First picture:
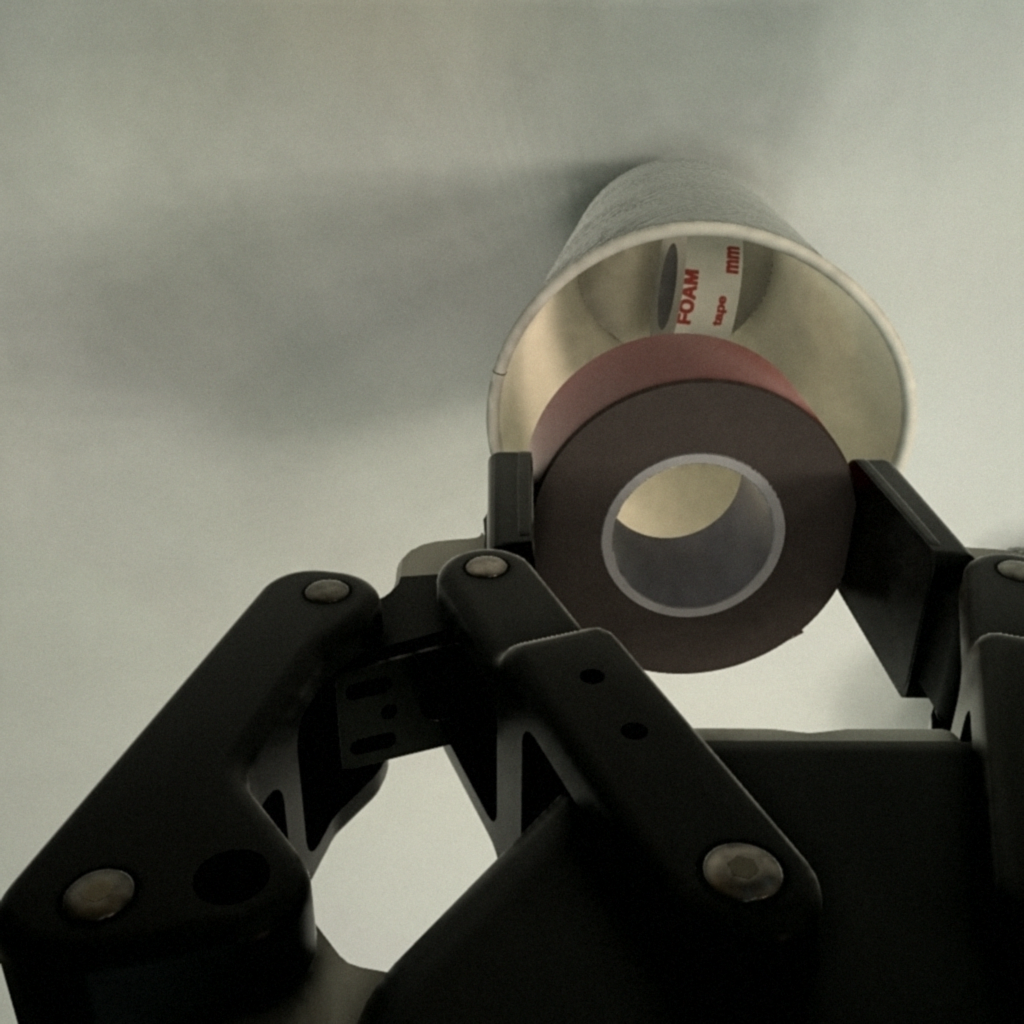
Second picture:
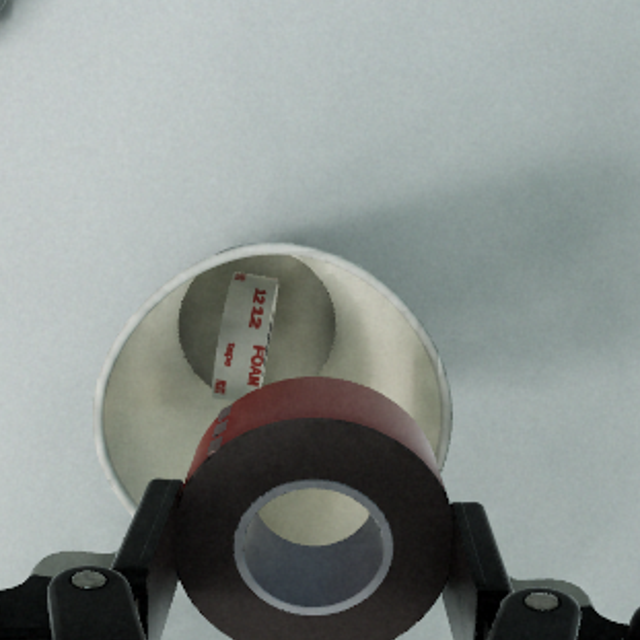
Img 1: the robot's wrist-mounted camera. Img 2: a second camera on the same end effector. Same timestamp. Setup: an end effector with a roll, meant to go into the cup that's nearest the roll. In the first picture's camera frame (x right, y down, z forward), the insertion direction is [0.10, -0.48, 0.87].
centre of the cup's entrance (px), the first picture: [696, 431]
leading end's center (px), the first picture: [671, 475]
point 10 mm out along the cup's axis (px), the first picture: [698, 452]
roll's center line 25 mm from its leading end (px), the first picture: [693, 537]
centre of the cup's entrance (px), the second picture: [274, 423]
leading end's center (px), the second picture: [313, 492]
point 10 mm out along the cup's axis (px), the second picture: [277, 436]
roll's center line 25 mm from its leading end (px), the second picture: [312, 548]
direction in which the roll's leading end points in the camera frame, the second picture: [0.02, -0.05, 1.00]
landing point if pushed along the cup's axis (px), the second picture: [300, 445]
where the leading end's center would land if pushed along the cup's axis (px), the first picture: [666, 406]
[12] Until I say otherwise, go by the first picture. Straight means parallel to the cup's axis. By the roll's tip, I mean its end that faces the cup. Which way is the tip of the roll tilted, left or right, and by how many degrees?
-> Left, 6 degrees
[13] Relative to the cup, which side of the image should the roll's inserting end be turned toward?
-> Right
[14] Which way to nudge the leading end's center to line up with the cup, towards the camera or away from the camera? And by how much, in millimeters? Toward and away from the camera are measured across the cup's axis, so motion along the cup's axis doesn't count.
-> away, 7 mm
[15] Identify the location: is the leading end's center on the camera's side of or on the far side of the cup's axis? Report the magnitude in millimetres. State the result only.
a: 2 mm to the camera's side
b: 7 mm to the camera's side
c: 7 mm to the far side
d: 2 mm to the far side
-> b
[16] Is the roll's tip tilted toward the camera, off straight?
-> No.
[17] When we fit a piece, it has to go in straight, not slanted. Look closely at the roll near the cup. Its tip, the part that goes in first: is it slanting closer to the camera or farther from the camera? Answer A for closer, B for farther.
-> B
